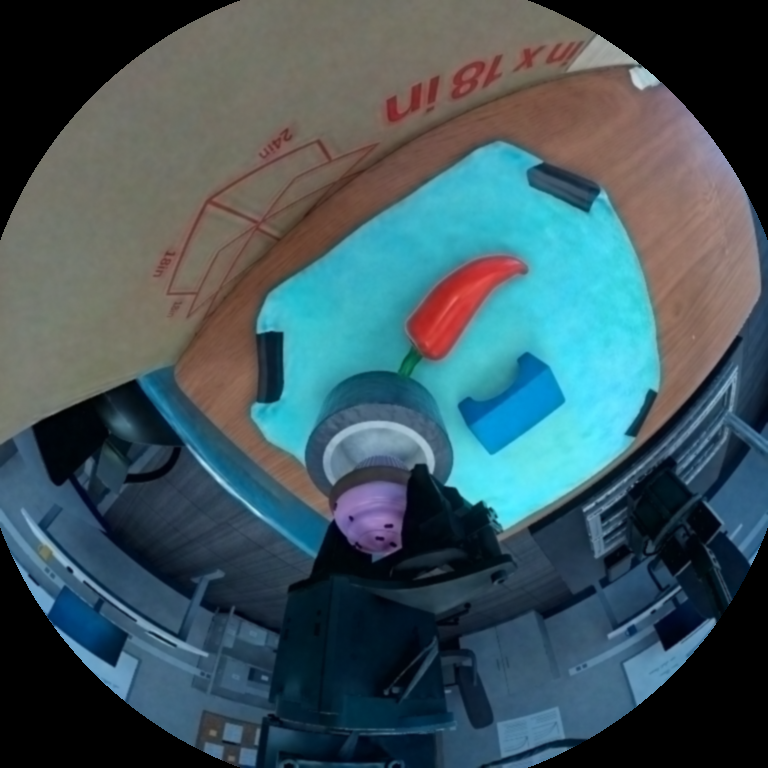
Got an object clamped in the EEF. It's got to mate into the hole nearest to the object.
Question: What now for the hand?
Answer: Shift the object 1 mm to the left and 4 mm toward the viewer. Then guide it straight in.
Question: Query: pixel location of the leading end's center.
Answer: (381, 475)
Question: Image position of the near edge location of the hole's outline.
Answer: (379, 427)
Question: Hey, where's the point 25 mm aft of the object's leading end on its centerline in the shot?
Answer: (381, 508)
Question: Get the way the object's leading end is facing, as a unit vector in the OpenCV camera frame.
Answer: [-0.01, -0.40, 0.92]
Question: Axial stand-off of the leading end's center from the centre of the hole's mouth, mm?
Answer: 1 mm
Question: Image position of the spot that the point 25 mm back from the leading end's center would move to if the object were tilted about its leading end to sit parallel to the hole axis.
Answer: (380, 508)
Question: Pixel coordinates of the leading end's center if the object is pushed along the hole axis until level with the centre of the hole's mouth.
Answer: (381, 473)
